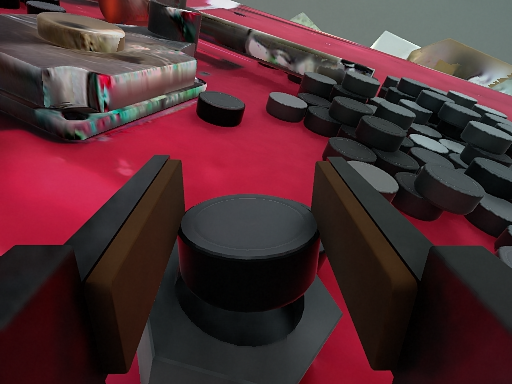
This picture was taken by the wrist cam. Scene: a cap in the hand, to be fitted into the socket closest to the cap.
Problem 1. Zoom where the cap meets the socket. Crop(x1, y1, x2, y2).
crop(130, 114, 400, 384)
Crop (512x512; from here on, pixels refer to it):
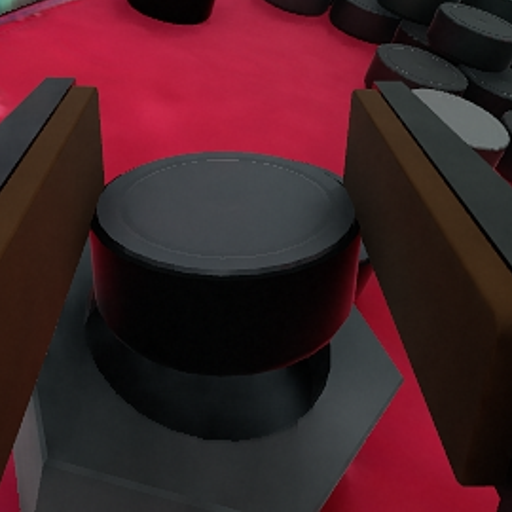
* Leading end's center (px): [225, 290]
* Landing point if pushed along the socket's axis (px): [214, 320]
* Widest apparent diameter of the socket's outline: 254 px
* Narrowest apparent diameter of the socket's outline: 195 px
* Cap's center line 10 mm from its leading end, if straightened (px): [244, 237]

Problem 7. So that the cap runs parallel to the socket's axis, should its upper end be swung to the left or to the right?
Right

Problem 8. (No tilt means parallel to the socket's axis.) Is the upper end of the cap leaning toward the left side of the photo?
Yes
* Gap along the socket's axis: 0.006 m
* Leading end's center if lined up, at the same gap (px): [222, 291]

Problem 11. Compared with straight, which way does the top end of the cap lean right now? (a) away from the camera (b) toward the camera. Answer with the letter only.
a

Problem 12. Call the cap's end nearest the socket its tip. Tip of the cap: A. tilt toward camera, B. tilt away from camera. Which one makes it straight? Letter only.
B

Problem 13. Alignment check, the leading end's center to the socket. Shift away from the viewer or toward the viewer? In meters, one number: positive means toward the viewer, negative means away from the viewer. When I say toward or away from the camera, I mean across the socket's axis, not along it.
0.000

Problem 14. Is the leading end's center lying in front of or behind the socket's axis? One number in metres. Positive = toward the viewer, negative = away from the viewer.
0.000
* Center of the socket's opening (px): [212, 321]
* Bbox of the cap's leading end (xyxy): [99, 229, 351, 380]
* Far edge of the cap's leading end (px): [250, 230]
